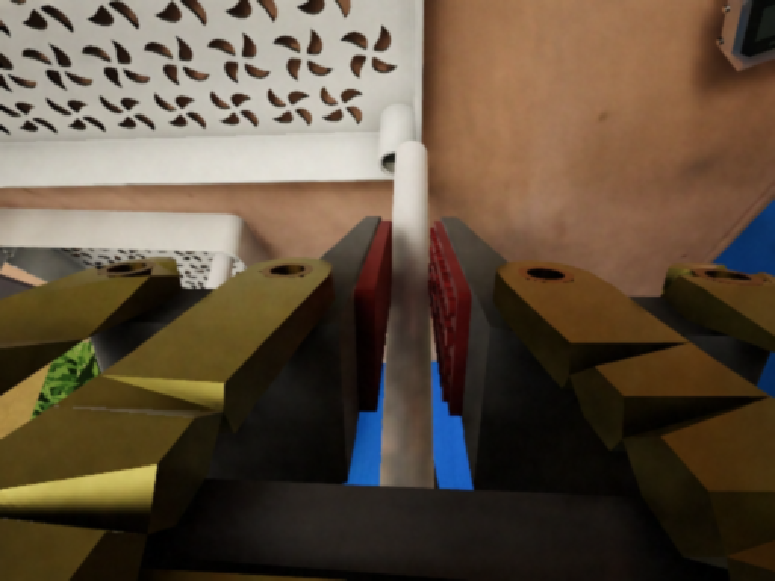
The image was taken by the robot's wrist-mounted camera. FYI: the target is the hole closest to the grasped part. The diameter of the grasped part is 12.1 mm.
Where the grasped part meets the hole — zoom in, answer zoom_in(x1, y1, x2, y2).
zoom_in(310, 70, 500, 260)
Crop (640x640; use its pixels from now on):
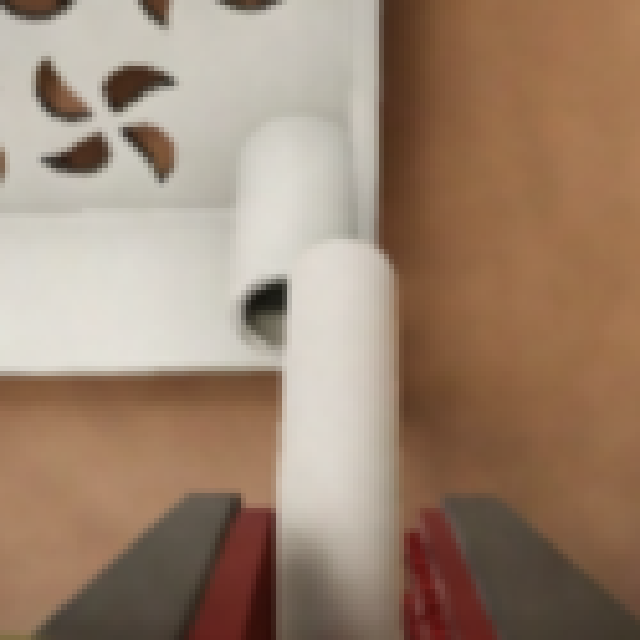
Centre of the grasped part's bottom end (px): (342, 283)
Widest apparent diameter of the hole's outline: 102 px
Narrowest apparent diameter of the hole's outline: 70 px
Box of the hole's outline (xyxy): [244, 281, 346, 352]
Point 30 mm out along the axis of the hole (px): (288, 530)
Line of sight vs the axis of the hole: 49°
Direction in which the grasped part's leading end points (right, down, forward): [0.04, -0.85, 0.52]
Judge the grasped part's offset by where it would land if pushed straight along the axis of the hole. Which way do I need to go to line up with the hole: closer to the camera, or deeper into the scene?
Deeper into the scene.
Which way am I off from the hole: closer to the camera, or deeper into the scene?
Closer to the camera.
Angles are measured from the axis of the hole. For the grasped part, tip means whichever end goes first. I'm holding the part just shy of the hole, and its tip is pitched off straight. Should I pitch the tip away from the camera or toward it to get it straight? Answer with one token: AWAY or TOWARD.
TOWARD
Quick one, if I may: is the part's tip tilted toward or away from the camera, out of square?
Away
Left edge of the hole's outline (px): (243, 317)
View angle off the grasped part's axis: 39°
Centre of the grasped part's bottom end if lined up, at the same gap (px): (294, 342)
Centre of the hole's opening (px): (295, 318)
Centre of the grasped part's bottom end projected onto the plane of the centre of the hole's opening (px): (342, 258)
